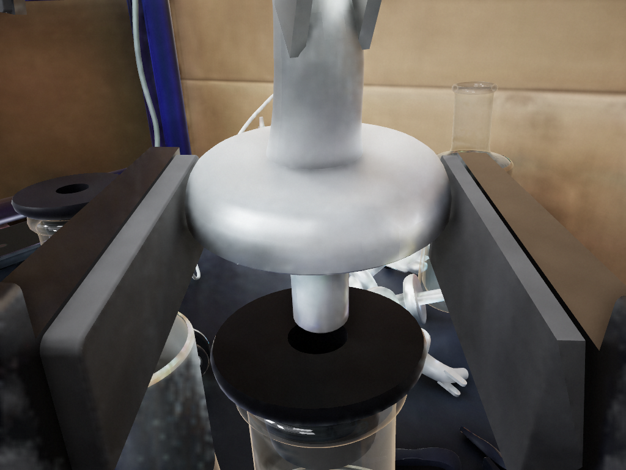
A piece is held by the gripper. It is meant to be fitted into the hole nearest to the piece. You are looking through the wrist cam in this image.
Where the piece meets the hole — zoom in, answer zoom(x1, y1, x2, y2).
zoom(200, 170, 460, 430)
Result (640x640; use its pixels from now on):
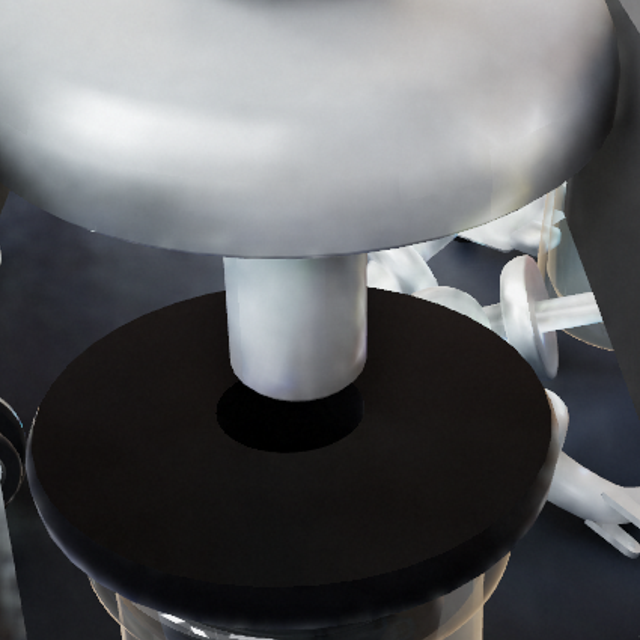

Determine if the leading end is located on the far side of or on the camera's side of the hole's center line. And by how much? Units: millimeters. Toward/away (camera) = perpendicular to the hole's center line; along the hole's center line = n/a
0.1 mm to the far side

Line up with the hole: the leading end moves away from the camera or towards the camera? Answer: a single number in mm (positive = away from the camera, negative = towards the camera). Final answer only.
-0.1

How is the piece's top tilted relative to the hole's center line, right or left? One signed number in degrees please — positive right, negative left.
1

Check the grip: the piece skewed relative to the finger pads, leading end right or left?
Right

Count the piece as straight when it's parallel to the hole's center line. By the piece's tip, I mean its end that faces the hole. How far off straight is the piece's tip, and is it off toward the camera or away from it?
5°, away from the camera

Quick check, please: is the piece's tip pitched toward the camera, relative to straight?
No

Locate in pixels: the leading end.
(298, 361)

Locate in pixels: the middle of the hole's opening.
(290, 408)

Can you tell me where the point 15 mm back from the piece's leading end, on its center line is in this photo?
(292, 150)

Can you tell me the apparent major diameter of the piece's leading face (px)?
136

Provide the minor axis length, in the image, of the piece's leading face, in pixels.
84

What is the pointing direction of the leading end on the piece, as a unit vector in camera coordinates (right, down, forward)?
[0.03, 0.87, 0.48]

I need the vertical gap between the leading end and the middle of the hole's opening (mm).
3.3

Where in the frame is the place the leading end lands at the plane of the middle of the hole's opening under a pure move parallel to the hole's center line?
(300, 406)
